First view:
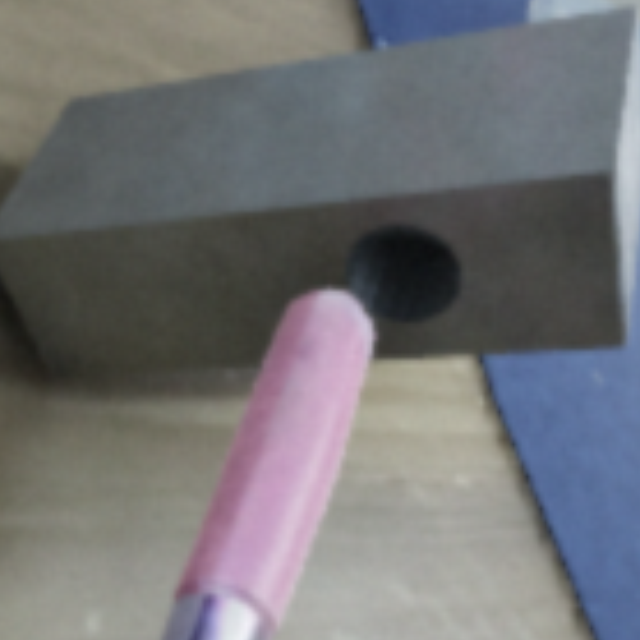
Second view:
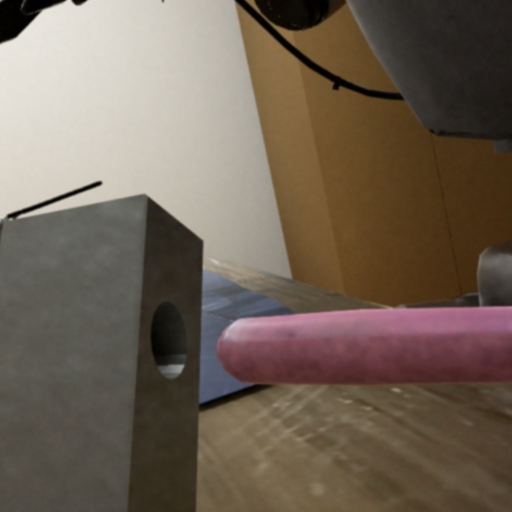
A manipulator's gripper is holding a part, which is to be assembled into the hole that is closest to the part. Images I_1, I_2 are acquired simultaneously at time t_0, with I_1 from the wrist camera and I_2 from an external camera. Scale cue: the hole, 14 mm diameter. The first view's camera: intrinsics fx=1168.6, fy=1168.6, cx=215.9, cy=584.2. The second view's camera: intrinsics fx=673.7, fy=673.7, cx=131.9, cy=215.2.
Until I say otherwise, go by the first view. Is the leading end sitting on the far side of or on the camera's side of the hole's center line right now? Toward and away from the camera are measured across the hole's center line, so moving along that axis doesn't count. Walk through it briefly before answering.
The first view: leading end at (335,309), hole at (402,275)
The second view: leading end at (222,351), hole at (169,339)
Let g be the gap along the axis, d the offset away from the first view's camera, and s the offset to the right in the first view
s ≈ -6.2 mm
In the first view it looks 5.3 mm out along the axis: 0.62 g + 0.78 d + 0.03 s = 5.3
In the second view it looks 8.5 mm out along the axis: 0.88 g + 0.35 d + 0.31 s = 8.5
Solving: g = 13.2 mm, d = -3.5 mm
So: camera's side
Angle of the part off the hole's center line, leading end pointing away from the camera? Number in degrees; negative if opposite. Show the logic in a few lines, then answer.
Leading end at (335,309)
30 mm back along its center line: (262,507)
If it were straight, that would be at (270,505)
The difference has a component of 4.5 px away from the camera
At about 6.52 px/mm, that's 4.5 / 6.52 = 0.7 mm
Its rear end leans asin(0.7 / 30) = 1° that way, so its leading end points towards the camera
So: -1
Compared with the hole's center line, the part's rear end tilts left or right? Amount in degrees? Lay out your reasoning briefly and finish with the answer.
Leading end at (335,309)
30 mm back along its center line: (262,507)
If it were straight, that would be at (270,505)
The difference has a component of 6.3 px left
At about 10.22 px/mm, that's 6.3 / 10.22 = 0.6 mm
Its rear end leans asin(0.6 / 30) = 1° that way, so its leading end points right
So: left, 1°
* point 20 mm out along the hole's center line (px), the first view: (369,387)
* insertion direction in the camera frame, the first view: [0.27, -0.77, 0.57]
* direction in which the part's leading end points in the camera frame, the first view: [0.29, -0.78, 0.55]
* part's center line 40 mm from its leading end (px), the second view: (494,344)
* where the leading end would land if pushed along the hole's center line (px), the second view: (153,355)
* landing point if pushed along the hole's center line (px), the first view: (359,238)
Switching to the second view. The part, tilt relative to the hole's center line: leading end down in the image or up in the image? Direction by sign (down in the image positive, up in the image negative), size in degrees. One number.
-2
